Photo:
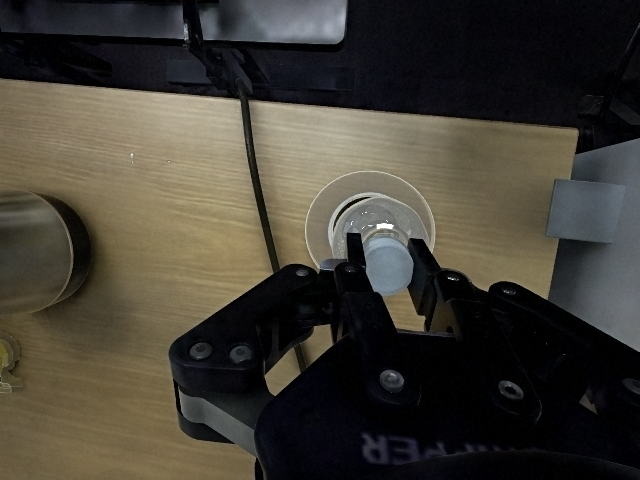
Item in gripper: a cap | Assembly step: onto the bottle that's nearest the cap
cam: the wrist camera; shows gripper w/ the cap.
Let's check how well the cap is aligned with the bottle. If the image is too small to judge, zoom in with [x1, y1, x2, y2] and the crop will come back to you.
[330, 210, 440, 320]
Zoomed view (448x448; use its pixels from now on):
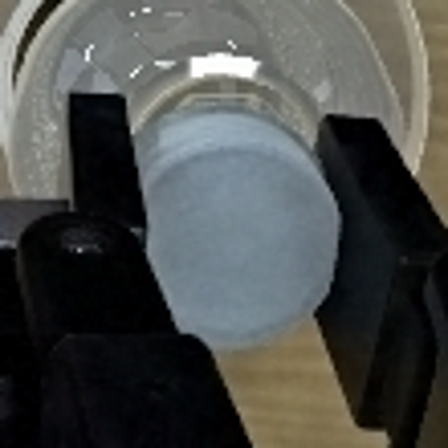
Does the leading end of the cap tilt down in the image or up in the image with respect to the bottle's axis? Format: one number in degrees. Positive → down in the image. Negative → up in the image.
-10.1
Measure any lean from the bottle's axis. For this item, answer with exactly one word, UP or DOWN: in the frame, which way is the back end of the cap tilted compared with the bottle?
DOWN
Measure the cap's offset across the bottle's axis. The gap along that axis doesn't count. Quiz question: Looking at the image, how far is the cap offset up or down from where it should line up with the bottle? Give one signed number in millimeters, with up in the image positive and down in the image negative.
-4.0 mm
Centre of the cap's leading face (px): (212, 214)
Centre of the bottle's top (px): (227, 177)
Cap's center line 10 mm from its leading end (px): (226, 242)
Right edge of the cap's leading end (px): (330, 213)
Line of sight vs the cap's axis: 20.8°
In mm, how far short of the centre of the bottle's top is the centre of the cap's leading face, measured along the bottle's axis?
Can't tell exactly when looking along the axis: probably 0 to 16 mm. A look from the side would help.
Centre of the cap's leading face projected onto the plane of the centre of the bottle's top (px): (209, 208)
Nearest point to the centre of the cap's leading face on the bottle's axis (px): (231, 183)
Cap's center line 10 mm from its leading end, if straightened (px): (219, 227)
